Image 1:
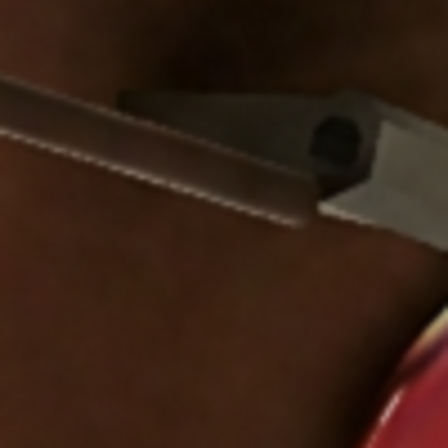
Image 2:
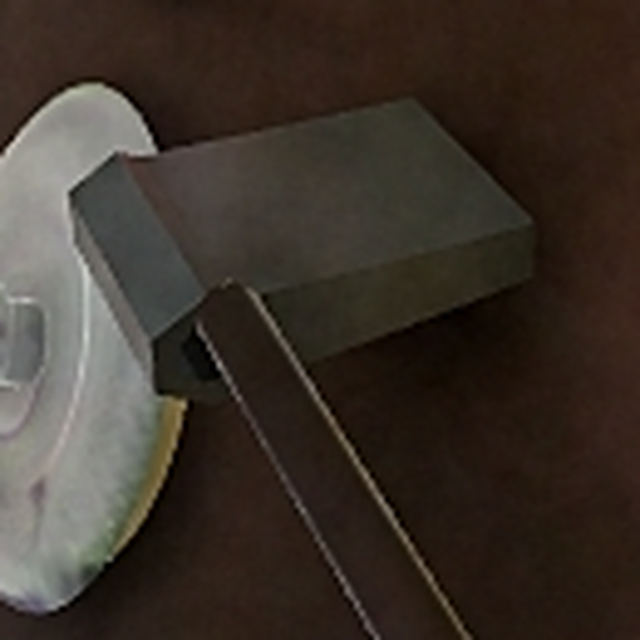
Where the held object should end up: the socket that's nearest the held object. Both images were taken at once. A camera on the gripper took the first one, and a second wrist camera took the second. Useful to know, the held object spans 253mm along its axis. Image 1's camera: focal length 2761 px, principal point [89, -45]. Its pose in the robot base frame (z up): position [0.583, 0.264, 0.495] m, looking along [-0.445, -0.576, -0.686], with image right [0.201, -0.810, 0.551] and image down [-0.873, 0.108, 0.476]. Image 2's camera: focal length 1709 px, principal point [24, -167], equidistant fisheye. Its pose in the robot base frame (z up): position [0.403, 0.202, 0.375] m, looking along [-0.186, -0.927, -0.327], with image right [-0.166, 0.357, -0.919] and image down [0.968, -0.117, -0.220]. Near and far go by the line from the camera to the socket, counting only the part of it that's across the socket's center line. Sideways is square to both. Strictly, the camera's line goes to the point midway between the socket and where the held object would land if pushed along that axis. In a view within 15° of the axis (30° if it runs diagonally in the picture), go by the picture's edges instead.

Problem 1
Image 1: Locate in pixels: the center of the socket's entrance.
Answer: [335, 144]
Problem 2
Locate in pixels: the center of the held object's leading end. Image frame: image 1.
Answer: [308, 202]
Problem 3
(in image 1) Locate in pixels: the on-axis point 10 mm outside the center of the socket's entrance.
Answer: [286, 125]
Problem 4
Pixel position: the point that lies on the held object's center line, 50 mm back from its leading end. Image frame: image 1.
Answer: [47, 119]
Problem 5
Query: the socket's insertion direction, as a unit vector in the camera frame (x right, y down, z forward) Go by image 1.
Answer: [0.64, 0.28, 0.71]
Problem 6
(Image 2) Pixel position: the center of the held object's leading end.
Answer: [219, 299]
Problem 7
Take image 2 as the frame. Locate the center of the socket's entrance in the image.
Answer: [212, 352]
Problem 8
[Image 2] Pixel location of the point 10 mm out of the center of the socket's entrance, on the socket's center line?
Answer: [248, 410]
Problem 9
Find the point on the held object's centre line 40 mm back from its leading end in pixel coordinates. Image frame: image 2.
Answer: [370, 559]
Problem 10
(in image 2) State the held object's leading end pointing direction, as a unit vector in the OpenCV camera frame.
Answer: [-0.20, -0.29, 0.93]
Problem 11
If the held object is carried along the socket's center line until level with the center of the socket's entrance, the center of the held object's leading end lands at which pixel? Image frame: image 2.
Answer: [214, 290]
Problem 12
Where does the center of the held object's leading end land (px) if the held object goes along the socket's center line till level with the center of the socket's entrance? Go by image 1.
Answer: [316, 205]
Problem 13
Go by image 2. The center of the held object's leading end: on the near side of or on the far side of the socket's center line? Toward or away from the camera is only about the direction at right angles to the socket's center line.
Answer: Near side
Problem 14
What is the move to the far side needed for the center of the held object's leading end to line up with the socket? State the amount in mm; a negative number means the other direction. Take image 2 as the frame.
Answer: +7
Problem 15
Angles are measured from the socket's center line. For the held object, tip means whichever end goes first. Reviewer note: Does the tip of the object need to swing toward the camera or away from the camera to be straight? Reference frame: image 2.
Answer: The tip needs to swing 3° toward the camera.
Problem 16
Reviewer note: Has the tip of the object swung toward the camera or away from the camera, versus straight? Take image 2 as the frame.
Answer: The tip has swung 3° away from the camera.
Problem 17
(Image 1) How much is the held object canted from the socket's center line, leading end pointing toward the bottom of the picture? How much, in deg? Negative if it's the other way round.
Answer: -2
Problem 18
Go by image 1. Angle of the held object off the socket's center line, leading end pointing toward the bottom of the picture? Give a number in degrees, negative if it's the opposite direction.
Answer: -2
